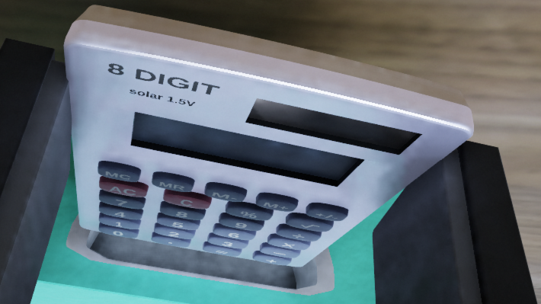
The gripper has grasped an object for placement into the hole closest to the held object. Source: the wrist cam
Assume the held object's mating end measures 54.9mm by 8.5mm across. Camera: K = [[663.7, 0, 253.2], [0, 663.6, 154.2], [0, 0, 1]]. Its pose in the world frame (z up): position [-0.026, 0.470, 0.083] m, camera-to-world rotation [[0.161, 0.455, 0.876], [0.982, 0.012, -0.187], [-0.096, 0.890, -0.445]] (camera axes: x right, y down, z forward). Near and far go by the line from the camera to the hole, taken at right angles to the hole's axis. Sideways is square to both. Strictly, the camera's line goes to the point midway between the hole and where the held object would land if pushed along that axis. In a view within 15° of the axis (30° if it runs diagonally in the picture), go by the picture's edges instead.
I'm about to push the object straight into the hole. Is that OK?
No. Swing the object's rear end 3 deg further from the camera, pivoting on its leading end. Shift the object 4.3 mm to the right. Then slide it straight in.
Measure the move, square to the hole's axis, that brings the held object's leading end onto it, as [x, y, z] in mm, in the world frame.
[1.6, 3.8, 1.3]
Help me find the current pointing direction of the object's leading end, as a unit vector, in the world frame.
[0.93, -0.38, -0.05]
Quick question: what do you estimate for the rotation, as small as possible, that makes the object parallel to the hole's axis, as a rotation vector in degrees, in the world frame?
[-1, -3, -1]
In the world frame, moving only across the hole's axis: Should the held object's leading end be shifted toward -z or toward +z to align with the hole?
+z
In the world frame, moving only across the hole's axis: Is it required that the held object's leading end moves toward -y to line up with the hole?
no
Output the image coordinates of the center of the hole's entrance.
(207, 251)
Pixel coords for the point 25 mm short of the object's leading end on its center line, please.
(210, 207)
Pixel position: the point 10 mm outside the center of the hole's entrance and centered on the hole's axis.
(214, 239)
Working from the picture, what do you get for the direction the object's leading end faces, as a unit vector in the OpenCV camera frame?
[-0.22, 0.37, 0.90]
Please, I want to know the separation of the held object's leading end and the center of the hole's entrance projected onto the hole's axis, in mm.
4.4
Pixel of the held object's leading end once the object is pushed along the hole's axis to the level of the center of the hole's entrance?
(191, 243)
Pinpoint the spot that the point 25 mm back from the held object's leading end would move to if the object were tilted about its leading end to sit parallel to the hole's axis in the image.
(213, 202)
